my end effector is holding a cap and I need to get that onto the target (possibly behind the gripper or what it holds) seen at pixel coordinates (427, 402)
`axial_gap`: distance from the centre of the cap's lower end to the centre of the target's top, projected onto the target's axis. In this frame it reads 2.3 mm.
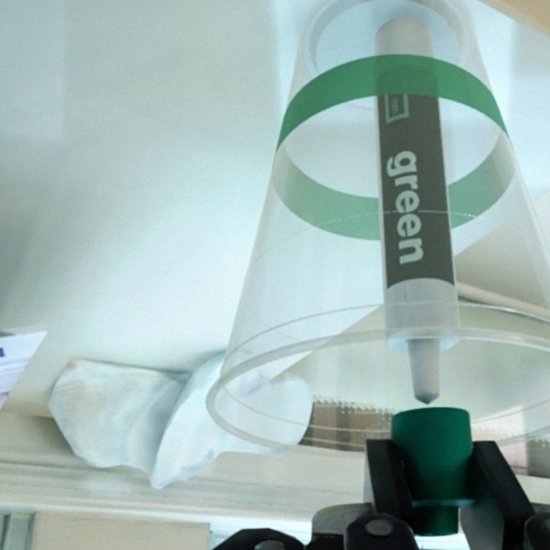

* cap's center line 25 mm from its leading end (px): (433, 525)
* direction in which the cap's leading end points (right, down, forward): [-0.01, -0.95, 0.31]
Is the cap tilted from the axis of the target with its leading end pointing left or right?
right
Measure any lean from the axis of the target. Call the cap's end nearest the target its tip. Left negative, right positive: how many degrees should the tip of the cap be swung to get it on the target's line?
-2°
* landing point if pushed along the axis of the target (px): (429, 404)
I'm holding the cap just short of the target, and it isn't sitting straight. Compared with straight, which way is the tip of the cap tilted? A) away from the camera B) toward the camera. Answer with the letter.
B
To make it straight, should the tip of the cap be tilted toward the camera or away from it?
The tip should be tilted 4° away from the camera.
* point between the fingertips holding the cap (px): (427, 478)
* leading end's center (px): (429, 414)
